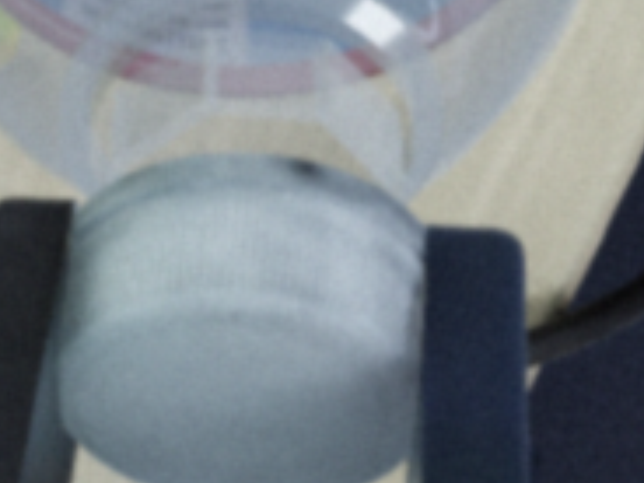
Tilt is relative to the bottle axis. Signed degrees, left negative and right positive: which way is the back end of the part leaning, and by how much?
-4°
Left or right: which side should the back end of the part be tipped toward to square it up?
Right
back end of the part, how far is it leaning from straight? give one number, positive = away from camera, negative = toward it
+10°
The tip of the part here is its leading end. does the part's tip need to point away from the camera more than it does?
yes
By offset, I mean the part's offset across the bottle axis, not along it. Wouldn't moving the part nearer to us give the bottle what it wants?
Yes
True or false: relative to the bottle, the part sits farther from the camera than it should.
True
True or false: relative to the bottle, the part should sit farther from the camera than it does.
False
